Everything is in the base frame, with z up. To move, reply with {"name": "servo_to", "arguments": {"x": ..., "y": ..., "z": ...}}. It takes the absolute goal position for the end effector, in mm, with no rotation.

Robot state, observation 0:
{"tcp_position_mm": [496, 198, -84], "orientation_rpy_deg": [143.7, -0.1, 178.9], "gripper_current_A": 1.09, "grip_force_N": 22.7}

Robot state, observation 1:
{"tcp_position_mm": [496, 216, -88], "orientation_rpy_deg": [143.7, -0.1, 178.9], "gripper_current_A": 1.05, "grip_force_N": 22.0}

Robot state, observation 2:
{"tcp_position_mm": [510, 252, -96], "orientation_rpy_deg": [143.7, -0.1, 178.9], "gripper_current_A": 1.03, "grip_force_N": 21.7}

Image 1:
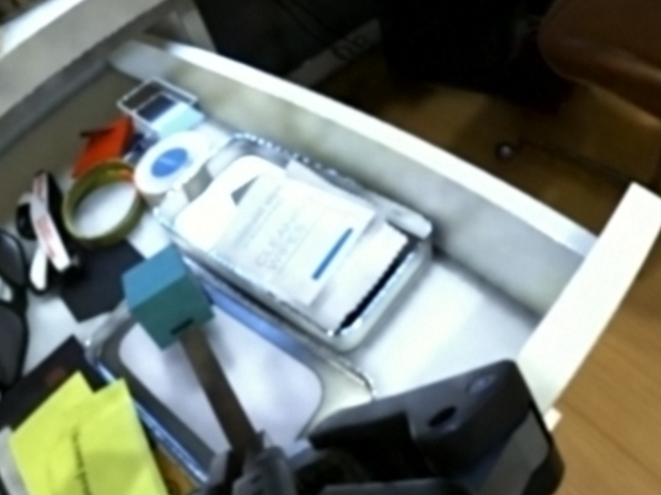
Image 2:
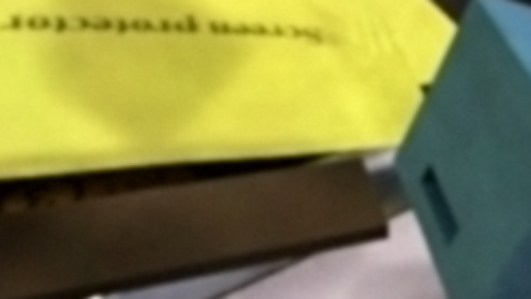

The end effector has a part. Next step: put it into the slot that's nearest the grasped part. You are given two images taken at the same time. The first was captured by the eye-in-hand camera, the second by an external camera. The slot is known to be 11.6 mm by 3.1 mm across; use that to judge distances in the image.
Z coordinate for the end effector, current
-96
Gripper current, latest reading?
1.03 A
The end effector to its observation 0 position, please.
{"name": "servo_to", "arguments": {"x": 496, "y": 198, "z": -84}}
